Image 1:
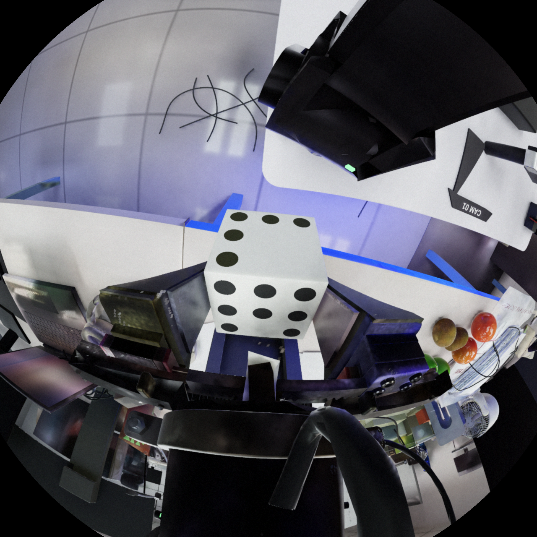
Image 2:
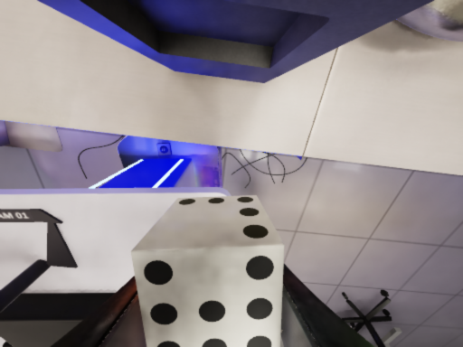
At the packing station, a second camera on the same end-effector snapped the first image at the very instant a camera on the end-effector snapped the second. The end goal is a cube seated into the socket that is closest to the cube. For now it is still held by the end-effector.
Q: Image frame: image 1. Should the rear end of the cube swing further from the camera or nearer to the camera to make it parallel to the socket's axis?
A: further
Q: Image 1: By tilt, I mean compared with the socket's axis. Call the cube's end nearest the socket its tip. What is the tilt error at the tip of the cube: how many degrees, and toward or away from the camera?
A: 15° away from the camera
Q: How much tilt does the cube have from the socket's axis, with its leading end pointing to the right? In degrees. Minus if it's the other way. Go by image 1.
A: 5
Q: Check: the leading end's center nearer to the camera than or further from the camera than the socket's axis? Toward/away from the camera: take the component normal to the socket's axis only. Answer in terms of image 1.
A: nearer
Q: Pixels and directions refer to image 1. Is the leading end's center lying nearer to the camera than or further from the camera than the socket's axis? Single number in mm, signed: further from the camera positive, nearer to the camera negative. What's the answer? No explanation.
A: -10
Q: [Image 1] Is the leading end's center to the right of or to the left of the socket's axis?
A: left
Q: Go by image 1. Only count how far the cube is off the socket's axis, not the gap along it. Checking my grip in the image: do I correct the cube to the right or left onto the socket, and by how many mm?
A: Right, 6 mm
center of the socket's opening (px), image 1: [254, 354]
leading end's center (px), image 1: [262, 302]
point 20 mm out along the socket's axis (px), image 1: [258, 342]
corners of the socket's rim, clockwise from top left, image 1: [227, 326], [283, 335], [287, 384], [218, 376]
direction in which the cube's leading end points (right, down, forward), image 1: [-0.08, 0.71, 0.70]
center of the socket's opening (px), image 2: [209, 43]
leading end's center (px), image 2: [214, 213]
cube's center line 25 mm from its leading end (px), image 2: [216, 253]
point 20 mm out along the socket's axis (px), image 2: [206, 98]
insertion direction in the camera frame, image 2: [0.11, -0.90, -0.42]
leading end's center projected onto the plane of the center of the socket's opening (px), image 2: [229, 38]
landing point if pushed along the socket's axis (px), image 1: [246, 360]
